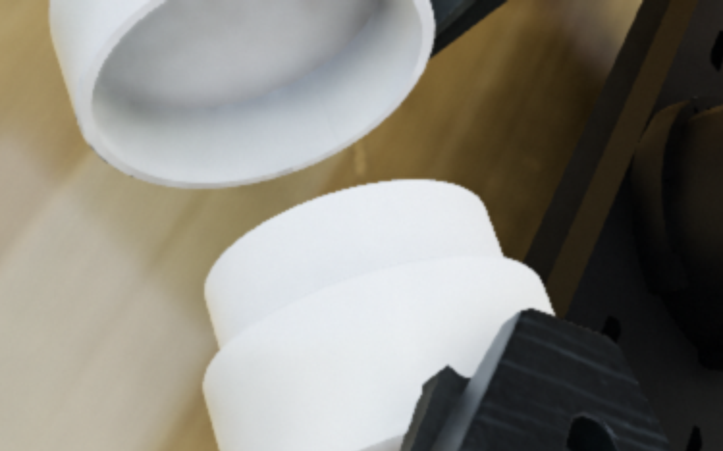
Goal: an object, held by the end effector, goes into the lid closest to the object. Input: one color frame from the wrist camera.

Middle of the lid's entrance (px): (262, 82)
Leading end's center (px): (348, 260)
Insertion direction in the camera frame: [-0.35, -0.88, 0.33]
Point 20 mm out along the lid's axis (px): (332, 268)
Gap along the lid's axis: 1.3 cm
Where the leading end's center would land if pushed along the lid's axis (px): (308, 155)
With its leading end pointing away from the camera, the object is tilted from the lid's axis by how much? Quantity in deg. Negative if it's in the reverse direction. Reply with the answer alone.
-1.5
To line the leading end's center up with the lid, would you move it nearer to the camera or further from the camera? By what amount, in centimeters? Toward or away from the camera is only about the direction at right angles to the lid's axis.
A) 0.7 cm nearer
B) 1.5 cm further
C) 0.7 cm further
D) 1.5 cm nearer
D
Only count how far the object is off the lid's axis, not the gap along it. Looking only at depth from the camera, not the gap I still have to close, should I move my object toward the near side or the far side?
Toward the near side.
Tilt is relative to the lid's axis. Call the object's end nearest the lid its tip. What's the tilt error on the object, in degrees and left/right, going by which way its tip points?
2.3° right
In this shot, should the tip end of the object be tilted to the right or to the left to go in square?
It should be tilted to the left.
